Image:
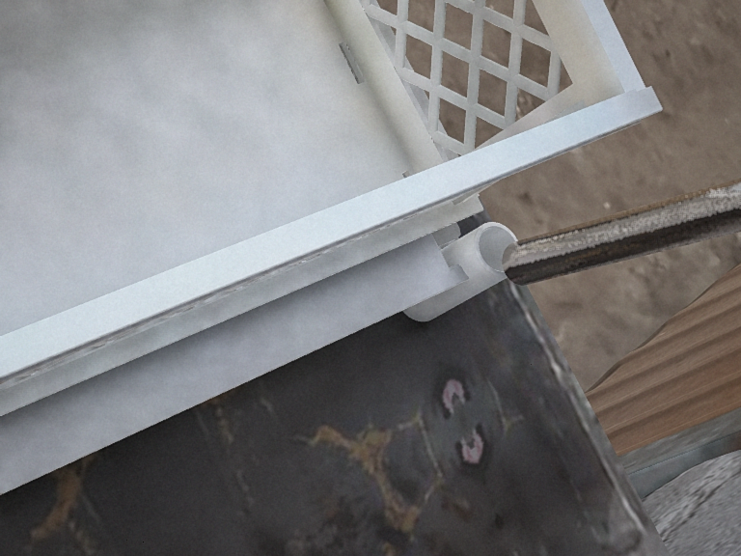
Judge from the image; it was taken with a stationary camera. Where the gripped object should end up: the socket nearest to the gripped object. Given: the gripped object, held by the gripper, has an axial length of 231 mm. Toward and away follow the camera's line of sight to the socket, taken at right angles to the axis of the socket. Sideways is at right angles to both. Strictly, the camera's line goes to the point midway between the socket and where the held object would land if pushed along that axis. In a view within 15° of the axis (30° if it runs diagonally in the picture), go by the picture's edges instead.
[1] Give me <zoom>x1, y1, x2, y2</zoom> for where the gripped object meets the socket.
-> <zoom>460, 190, 620, 350</zoom>
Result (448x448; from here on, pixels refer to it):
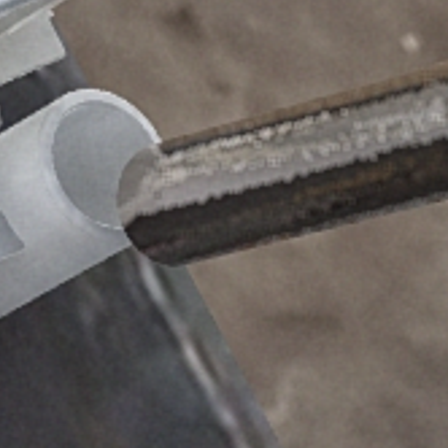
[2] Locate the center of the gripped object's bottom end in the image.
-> (169, 204)
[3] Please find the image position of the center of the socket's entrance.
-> (107, 163)
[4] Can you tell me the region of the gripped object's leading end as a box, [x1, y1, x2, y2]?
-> [116, 142, 222, 265]
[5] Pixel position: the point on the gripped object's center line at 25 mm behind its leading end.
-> (282, 174)
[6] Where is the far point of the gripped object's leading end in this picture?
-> (215, 179)
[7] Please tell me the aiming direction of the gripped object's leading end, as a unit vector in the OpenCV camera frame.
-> [-0.48, 0.14, 0.86]
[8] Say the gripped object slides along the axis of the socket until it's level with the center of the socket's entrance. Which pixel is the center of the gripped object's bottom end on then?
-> (154, 213)
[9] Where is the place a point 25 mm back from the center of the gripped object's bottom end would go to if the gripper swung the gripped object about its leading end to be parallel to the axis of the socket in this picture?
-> (288, 137)
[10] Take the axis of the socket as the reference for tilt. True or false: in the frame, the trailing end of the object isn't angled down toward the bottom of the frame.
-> False
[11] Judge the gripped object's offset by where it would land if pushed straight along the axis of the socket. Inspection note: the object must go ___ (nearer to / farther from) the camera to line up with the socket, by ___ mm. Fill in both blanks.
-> Nearer to, 2.7 mm
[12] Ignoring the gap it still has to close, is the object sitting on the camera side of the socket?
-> No
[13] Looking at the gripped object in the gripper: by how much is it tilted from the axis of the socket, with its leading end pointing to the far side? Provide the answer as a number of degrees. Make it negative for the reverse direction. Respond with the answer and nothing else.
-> 8
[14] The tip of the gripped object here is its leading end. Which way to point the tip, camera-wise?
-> Toward the camera.
